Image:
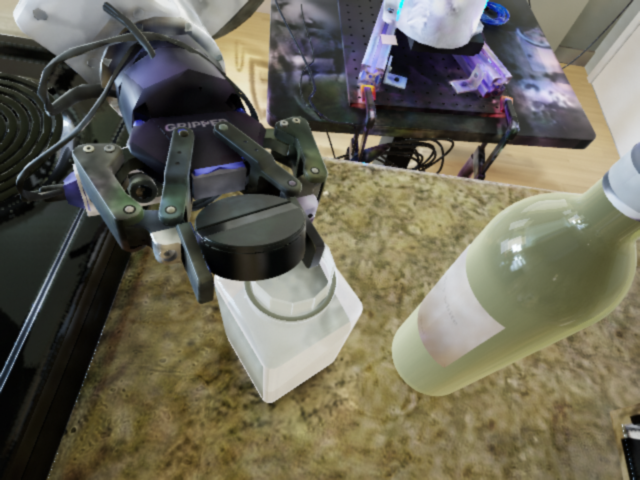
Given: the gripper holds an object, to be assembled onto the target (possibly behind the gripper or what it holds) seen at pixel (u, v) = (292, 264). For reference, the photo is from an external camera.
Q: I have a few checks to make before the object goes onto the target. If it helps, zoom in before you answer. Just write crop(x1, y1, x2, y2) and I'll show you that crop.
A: crop(160, 120, 410, 370)
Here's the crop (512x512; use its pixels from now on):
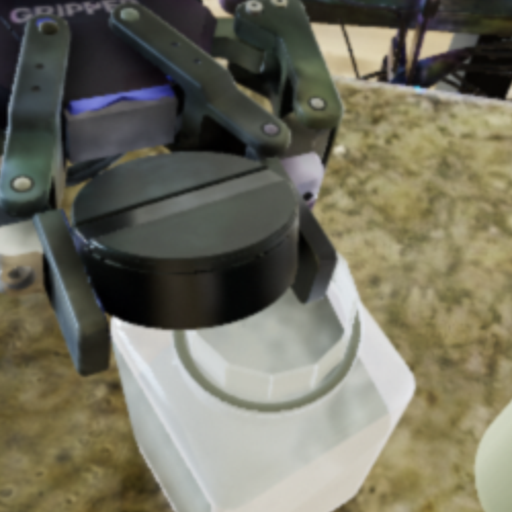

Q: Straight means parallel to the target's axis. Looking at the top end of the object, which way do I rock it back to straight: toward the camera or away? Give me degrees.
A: Toward the camera, 27°

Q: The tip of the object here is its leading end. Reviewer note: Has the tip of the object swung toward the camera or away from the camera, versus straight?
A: The tip has swung 27° toward the camera.

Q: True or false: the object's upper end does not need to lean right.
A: false
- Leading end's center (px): [190, 265]
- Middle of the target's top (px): [271, 295]
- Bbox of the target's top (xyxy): [182, 221, 357, 378]
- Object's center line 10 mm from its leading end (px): [188, 232]
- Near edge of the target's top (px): [269, 379]
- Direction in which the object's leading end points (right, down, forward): [-0.03, 0.85, 0.53]
